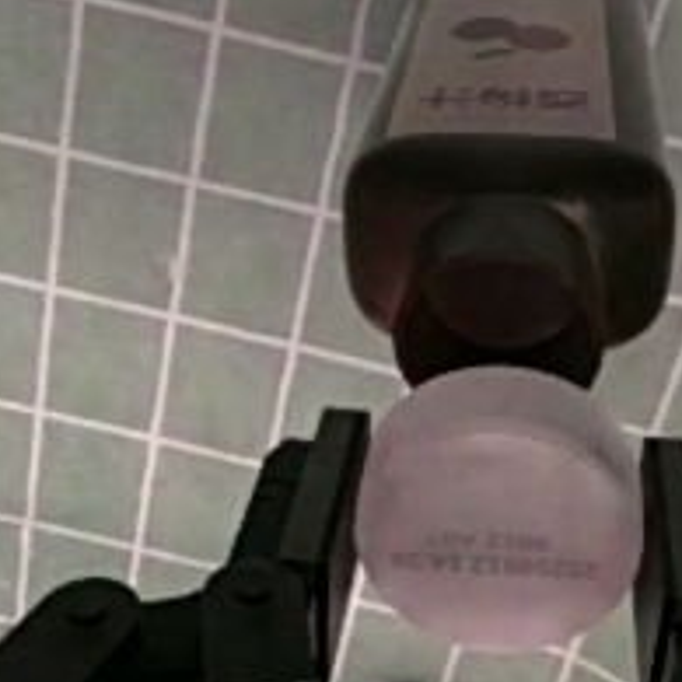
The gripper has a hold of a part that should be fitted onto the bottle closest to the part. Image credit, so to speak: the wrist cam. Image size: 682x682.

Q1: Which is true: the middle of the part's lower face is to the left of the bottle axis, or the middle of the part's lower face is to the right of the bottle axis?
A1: right
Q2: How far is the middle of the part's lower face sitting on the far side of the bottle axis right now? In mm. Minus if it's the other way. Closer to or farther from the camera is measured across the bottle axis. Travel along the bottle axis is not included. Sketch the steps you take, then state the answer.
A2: Leading end at (501, 481), bottle at (497, 344)
Gap along the axis ≈ 23.4 mm
Pushed straight on, it lands at (507, 396)
Its miss has a component of 51.2 px further from the camera
Scale that way ≈ 5.16 px/mm
Offset = 51.2 / 5.16 = 9.9 mm
Answer: 9.9
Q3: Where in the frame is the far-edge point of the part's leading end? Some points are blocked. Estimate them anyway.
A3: (492, 587)
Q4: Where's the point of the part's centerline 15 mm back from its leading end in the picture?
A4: (496, 546)
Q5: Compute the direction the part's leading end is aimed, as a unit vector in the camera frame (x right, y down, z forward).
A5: [0.10, -0.46, 0.88]
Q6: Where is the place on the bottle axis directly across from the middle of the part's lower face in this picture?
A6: (490, 425)
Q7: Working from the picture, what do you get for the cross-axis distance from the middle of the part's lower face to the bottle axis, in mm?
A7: 10.2 mm
